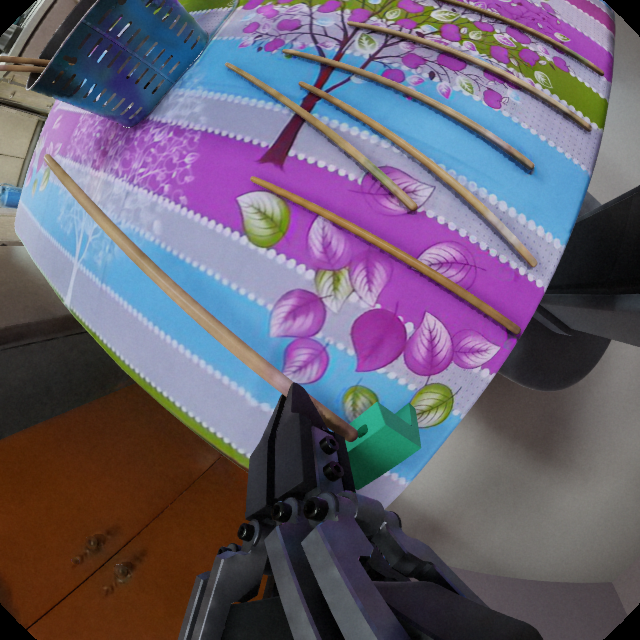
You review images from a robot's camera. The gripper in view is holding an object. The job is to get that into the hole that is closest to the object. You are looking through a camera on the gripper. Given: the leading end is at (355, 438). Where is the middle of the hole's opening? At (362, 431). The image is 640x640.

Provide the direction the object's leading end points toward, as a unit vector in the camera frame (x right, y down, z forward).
[0.75, 0.64, 0.13]
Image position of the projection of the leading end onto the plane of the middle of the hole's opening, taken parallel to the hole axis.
(377, 450)
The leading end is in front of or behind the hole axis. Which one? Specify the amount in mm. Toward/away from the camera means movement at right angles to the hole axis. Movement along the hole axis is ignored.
in front, 19 mm
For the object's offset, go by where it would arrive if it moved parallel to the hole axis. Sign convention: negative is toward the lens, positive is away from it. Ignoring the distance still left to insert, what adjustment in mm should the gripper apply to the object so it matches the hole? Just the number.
19
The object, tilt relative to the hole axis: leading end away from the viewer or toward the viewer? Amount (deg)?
toward, 11 degrees
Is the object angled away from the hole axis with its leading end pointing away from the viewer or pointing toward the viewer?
toward
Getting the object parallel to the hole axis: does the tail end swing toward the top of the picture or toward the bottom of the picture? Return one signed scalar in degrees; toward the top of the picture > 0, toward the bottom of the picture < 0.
-4
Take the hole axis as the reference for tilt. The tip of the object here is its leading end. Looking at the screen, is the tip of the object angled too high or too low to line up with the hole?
Too low
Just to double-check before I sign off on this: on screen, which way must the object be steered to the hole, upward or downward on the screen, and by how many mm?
Upward, 5 mm
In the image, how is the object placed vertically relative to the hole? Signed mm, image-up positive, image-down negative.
-5 mm
